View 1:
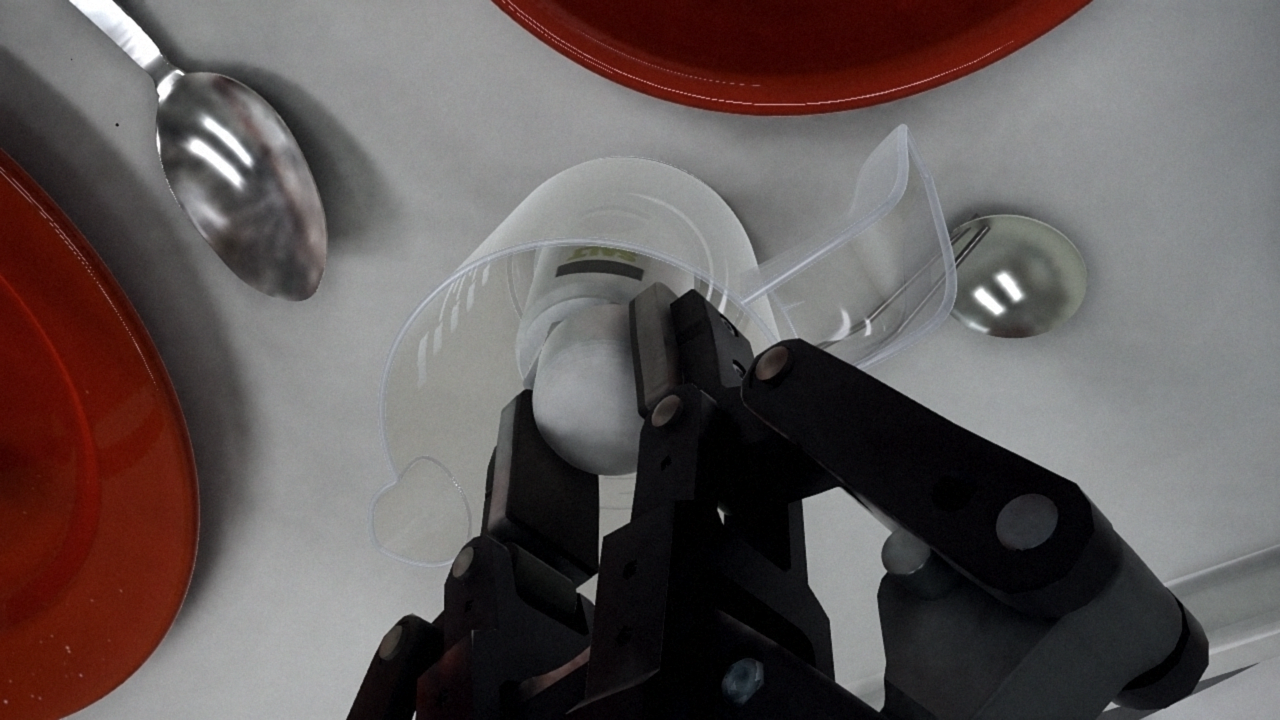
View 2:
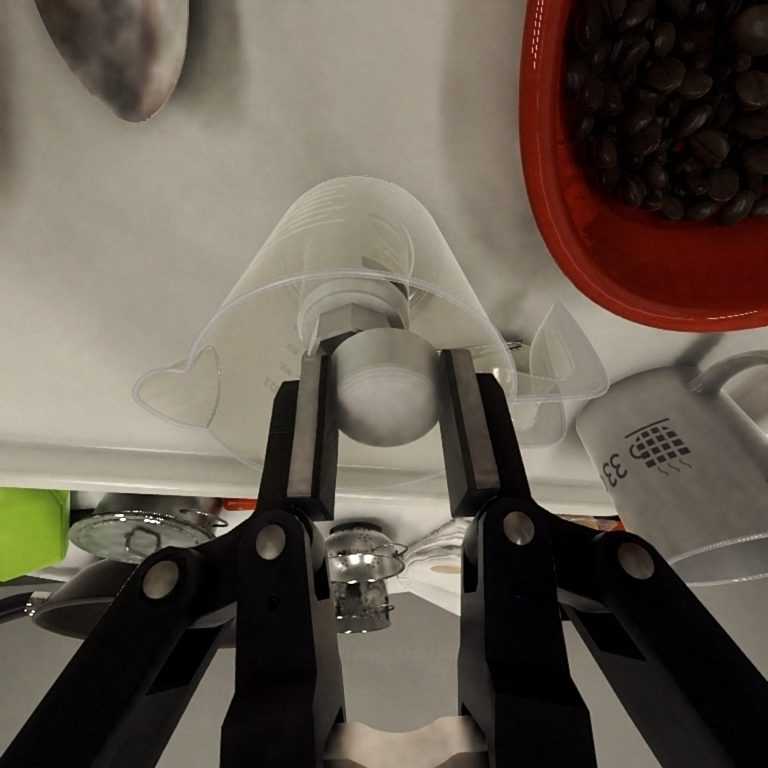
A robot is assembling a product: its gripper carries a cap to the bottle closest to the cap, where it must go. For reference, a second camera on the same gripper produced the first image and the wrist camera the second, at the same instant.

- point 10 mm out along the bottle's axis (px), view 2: [351, 388]
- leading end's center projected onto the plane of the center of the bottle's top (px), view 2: [384, 363]
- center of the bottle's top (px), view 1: [585, 391]
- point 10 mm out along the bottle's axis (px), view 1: [578, 416]
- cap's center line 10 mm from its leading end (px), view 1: [610, 402]
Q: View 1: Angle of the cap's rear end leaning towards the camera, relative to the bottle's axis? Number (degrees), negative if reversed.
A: 2.1
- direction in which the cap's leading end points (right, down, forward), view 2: [-0.03, -0.68, 0.73]
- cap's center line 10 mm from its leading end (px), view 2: [386, 401]
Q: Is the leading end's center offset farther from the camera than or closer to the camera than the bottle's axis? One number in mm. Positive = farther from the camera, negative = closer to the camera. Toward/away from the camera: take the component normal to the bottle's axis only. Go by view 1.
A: -7
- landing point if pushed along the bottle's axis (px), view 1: [619, 367]
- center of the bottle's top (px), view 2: [352, 363]
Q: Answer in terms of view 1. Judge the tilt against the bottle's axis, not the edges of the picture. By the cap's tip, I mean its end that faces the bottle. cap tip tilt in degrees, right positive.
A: 2.4
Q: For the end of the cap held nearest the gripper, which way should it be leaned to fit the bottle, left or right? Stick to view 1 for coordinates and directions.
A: right
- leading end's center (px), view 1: [617, 379]
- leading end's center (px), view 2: [385, 375]
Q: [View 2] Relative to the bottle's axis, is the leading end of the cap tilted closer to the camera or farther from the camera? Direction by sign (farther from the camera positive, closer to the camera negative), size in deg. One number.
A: 3.2
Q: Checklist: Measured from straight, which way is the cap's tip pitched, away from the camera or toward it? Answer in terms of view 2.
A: The tip is pitched 3.2° away from the camera.
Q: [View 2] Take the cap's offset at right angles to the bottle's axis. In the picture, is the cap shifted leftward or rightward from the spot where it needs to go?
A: It's shifted rightward.
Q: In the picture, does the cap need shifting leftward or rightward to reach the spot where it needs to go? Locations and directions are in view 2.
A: It needs shifting leftward.
